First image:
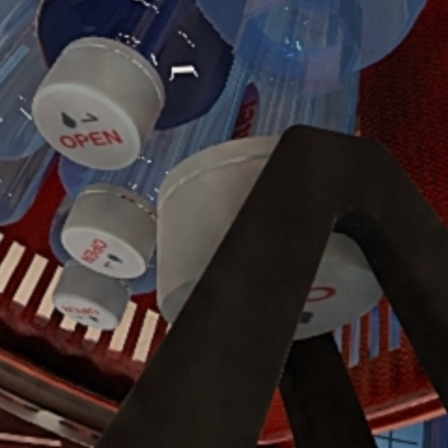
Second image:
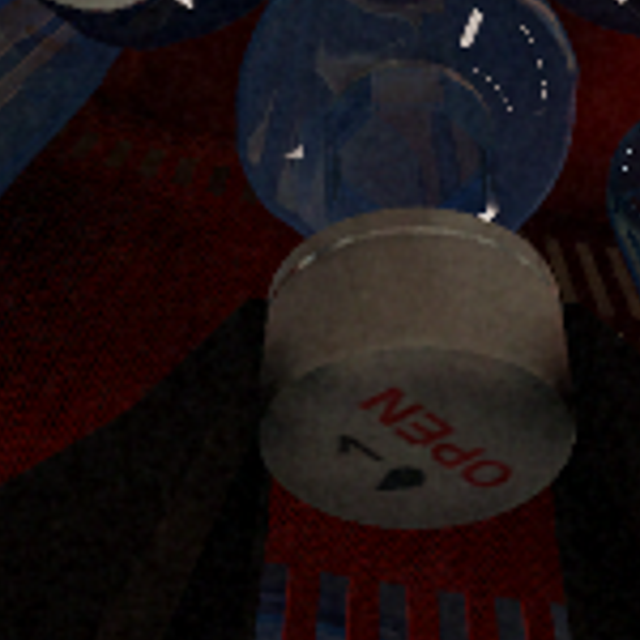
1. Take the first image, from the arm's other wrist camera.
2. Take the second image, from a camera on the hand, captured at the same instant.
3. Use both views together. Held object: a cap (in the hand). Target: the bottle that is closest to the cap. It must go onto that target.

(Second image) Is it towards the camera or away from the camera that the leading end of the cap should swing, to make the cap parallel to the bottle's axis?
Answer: away
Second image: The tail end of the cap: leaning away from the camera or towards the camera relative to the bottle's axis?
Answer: away
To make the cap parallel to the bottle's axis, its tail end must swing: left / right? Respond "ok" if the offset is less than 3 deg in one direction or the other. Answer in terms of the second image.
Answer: ok
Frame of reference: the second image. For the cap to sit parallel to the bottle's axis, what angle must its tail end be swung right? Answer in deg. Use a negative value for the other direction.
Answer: 1
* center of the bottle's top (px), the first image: (294, 52)
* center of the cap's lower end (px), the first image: (261, 198)
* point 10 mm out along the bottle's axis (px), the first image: (288, 84)
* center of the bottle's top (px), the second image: (410, 183)
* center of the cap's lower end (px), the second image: (413, 313)
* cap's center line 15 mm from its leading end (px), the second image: (416, 418)
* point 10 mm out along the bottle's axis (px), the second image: (412, 212)
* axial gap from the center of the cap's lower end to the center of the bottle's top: 37 mm
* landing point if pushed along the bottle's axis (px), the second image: (406, 181)
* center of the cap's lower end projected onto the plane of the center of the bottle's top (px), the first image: (292, 54)
